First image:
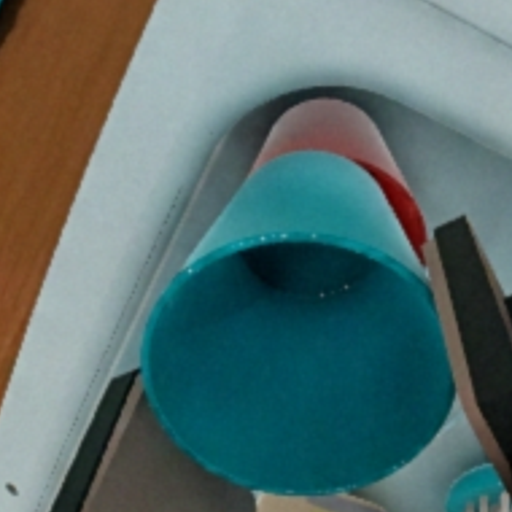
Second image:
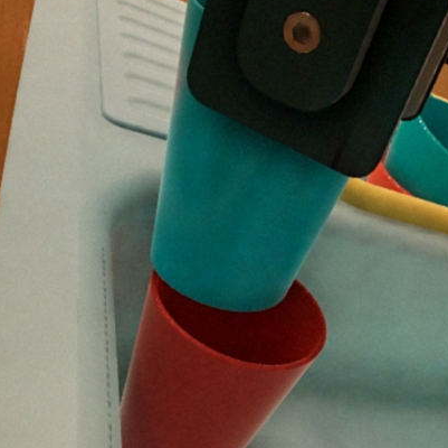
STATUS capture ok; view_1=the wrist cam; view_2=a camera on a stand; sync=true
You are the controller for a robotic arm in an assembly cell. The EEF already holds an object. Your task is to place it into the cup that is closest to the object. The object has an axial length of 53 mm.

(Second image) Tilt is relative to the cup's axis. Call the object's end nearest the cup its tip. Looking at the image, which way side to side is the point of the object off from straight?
Right
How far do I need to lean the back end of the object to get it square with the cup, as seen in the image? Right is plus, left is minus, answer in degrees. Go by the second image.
5°
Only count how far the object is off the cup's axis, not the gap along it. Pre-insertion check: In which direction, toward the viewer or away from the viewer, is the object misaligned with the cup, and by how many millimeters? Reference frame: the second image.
Away from the viewer, 2 mm
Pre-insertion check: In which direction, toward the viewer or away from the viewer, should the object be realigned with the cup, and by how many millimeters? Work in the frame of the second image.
Toward the viewer, 2 mm
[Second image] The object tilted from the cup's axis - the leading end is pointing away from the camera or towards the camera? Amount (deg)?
Towards, 3 degrees
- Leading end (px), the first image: (310, 226)
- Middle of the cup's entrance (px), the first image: (325, 251)
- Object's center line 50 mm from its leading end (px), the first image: (299, 367)
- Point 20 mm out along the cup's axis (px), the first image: (325, 305)
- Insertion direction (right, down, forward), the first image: [0.03, -0.35, 0.94]
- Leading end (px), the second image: (221, 269)
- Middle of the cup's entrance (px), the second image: (244, 300)
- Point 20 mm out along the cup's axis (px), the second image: (278, 231)
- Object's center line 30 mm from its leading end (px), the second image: (262, 149)
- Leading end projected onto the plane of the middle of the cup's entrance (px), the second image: (215, 281)
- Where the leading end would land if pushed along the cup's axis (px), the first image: (310, 218)
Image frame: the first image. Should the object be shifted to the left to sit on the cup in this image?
No
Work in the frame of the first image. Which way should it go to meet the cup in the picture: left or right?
Right
